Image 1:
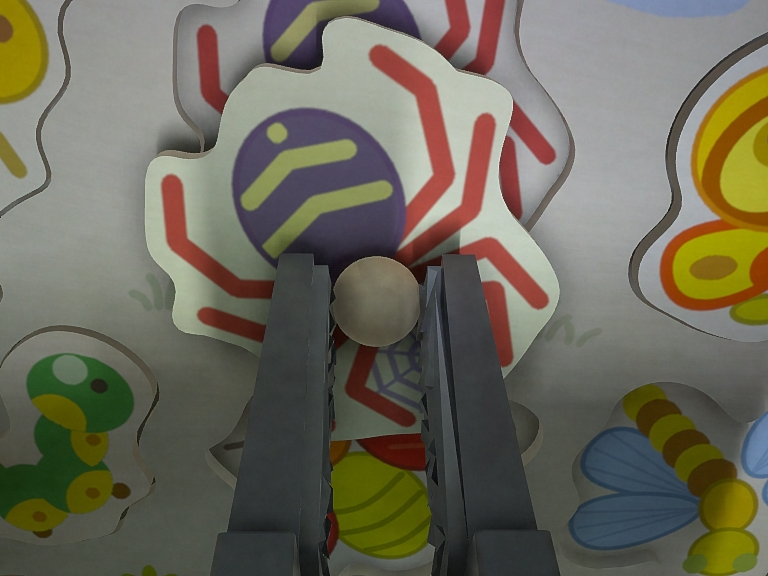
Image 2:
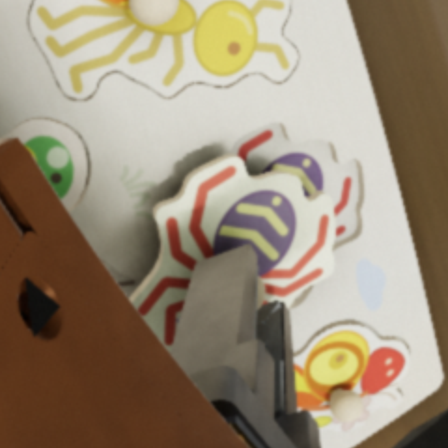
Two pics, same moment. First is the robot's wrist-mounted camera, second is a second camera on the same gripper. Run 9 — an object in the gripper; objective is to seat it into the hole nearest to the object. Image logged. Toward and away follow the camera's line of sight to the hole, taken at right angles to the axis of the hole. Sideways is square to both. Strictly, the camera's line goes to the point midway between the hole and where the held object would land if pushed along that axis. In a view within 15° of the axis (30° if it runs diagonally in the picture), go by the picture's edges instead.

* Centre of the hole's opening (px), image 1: (385, 114)
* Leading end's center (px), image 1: (363, 248)
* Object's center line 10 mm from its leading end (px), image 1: (364, 273)
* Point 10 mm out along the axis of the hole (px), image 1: (389, 129)
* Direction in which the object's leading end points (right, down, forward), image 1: [-0.04, -0.41, 0.91]
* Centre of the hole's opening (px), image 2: (278, 227)
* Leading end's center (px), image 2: (236, 264)
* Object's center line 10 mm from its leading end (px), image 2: (250, 278)
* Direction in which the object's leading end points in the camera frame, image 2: [-0.43, -0.20, 0.88]
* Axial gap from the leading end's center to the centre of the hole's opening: 10.4 mm
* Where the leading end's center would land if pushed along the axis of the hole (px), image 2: (225, 249)
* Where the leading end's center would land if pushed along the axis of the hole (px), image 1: (361, 224)
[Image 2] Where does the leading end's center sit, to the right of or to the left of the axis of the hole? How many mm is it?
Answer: Left, 16.5 mm
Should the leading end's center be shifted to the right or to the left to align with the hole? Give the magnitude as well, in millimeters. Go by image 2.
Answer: Right, 16.5 mm
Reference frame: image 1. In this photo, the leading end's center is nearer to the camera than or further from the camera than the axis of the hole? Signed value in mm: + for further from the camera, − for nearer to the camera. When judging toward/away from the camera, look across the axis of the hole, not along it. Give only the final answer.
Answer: 17.3
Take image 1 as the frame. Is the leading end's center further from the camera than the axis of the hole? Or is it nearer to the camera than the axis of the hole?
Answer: Further
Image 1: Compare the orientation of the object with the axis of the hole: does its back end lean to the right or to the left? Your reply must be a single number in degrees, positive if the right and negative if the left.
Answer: 0
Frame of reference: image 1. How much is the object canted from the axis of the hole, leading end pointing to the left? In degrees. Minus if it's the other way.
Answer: 0
